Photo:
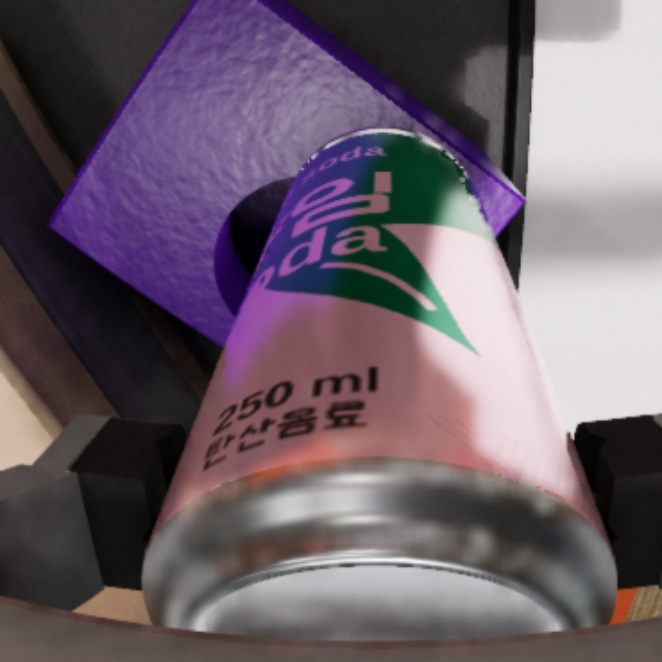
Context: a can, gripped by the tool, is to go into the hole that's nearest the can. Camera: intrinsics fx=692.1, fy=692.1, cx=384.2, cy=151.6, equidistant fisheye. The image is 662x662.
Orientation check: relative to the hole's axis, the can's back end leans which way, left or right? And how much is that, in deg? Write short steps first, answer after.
Leading end at (382, 219)
50 mm back along its center line: (381, 307)
If it were straight, that would be at (400, 302)
The difference has a component of 18.4 px left
At about 4.98 px/mm, that's 18.4 / 4.98 = 3.7 mm
Its back end leans asin(3.7 / 50) = 4° that way, so its leading end points right
So: 4° left

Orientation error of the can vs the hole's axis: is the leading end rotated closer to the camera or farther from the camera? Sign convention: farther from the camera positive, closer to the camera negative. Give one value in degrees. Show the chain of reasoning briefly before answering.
Leading end at (382, 219)
50 mm back along its center line: (381, 307)
If it were straight, that would be at (400, 302)
The difference has a component of 4.0 px farther from the camera
At about 4.42 px/mm, that's 4.0 / 4.42 = 0.9 mm
Its back end leans asin(0.9 / 50) = 1° that way, so its leading end points closer to the camera
So: -1

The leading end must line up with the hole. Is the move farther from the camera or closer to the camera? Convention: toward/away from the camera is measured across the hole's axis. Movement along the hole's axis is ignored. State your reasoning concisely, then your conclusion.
Leading end at (382, 219), hole at (308, 268)
Gap along the axis ≈ 10.9 mm
Pushed straight in, it lands at (379, 206)
Its miss has a component of 58.0 px closer to the camera
Scale that way ≈ 3.25 px/mm
Offset = 58.0 / 3.25 = 17.8 mm
So: Farther

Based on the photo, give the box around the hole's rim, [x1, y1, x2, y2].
[213, 177, 402, 349]

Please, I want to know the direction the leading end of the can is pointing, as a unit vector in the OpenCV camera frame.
[0.00, -0.26, 0.97]

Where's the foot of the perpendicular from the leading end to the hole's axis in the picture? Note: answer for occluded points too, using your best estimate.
(306, 283)
